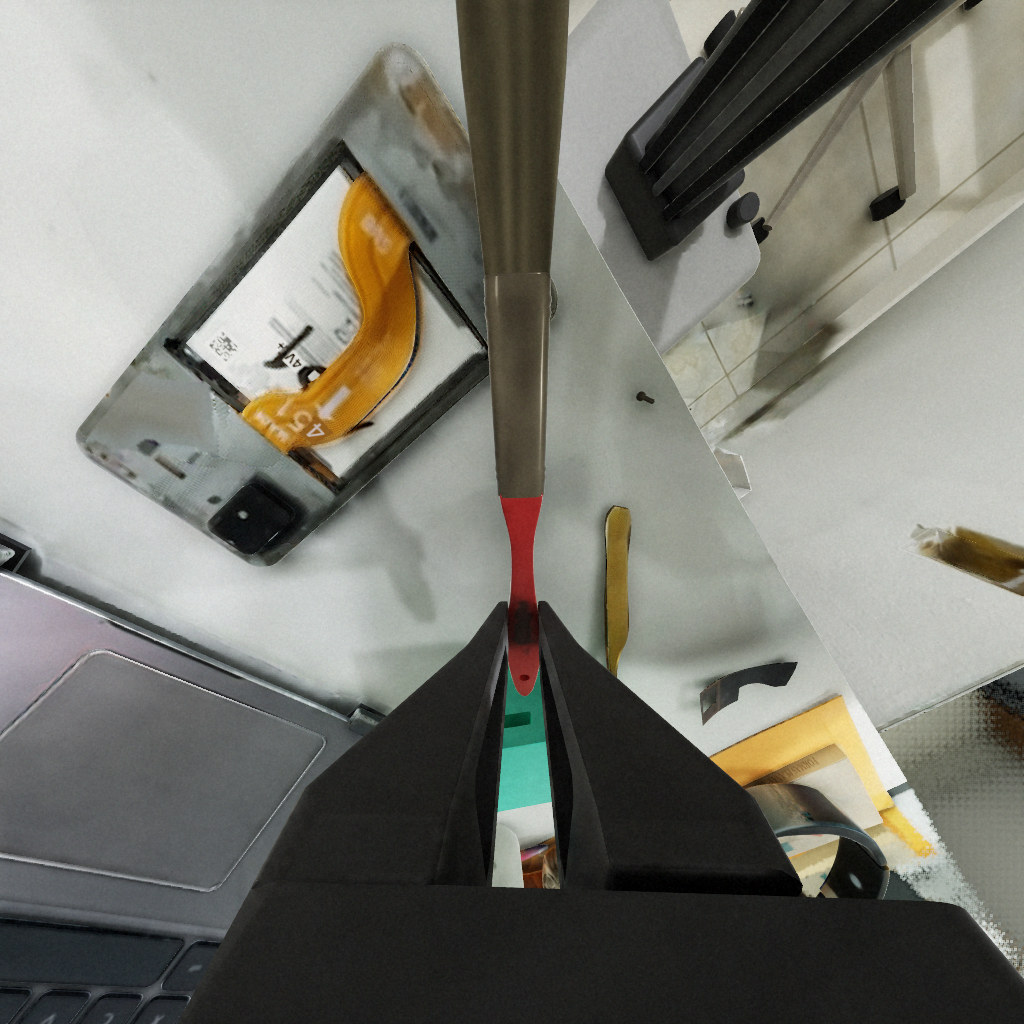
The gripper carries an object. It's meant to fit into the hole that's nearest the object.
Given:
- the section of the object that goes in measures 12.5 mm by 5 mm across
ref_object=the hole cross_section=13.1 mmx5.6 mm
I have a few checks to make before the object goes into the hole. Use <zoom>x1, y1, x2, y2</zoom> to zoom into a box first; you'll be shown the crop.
<zoom>430, 600, 610, 780</zoom>
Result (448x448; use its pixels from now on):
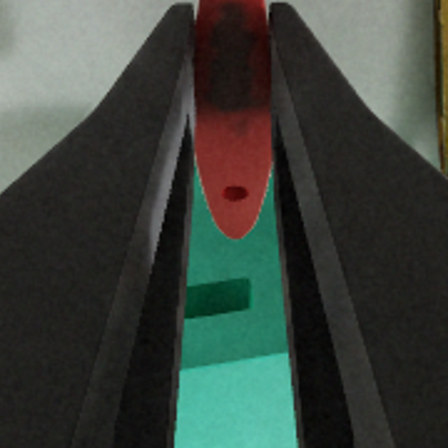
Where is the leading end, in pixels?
(235, 226)
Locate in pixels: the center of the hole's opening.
(216, 297)
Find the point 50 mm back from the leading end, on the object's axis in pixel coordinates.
(231, 29)
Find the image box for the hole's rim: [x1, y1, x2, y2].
[178, 276, 255, 320]
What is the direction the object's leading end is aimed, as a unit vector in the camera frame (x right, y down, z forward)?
[0.03, 0.85, 0.52]
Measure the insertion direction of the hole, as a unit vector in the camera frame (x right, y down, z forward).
[0.03, 0.91, 0.41]
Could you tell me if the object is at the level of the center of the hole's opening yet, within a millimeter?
no
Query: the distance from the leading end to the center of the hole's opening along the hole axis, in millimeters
16.5 mm
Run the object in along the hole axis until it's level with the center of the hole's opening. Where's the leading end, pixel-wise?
(236, 287)
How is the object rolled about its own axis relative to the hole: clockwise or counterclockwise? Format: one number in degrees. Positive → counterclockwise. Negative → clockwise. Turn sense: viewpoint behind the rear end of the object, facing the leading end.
-8
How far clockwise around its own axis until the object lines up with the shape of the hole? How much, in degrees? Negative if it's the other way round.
-8
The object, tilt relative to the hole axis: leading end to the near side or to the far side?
far side
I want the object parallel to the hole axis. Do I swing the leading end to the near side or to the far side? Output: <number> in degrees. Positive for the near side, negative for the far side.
8
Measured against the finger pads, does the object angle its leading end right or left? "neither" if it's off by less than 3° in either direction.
neither
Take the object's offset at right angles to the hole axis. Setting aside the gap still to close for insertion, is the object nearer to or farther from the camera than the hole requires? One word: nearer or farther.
farther
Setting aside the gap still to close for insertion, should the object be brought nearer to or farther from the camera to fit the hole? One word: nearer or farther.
nearer
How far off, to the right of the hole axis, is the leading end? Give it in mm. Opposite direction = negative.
3.6
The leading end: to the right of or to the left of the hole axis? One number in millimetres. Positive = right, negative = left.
3.6
